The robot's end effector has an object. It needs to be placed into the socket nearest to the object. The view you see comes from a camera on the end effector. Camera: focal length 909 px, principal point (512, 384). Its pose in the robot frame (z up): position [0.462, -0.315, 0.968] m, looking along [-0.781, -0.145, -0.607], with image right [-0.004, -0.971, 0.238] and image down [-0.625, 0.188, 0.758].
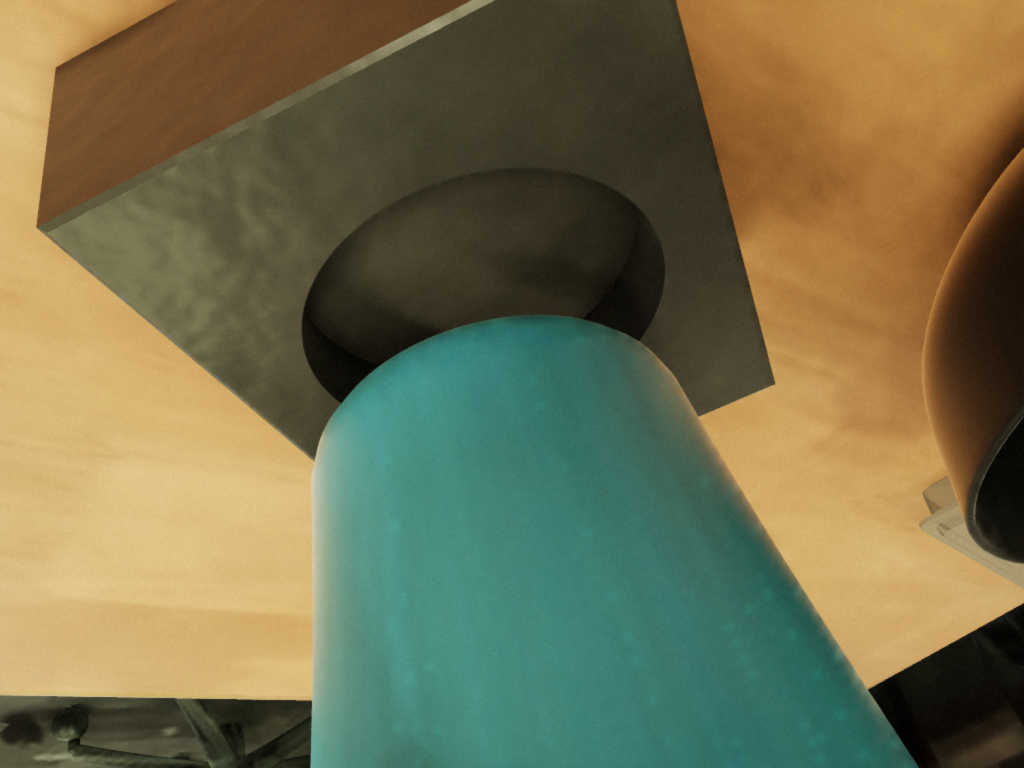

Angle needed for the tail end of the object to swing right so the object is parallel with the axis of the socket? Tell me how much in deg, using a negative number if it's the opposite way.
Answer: 0
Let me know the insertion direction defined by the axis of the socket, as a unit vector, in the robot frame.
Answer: [0.00, 0.00, -1.00]
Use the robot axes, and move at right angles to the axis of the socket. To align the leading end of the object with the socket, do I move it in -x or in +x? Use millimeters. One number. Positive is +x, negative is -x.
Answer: +4.5
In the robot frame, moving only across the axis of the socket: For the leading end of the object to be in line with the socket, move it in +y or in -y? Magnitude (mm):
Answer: -y, 3.8 mm
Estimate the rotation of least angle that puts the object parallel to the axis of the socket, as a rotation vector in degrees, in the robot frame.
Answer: [0, 0, 0]
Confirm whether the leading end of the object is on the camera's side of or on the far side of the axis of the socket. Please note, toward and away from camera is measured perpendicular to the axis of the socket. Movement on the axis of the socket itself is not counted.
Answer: far side
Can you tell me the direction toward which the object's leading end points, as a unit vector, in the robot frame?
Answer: [0.01, 0.00, -1.00]
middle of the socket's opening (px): (489, 319)
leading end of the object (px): (493, 423)
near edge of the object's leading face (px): (459, 318)
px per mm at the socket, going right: 5.7
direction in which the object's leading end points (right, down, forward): [-0.23, -0.76, 0.60]
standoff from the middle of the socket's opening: 18.8 mm
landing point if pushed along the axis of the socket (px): (469, 340)
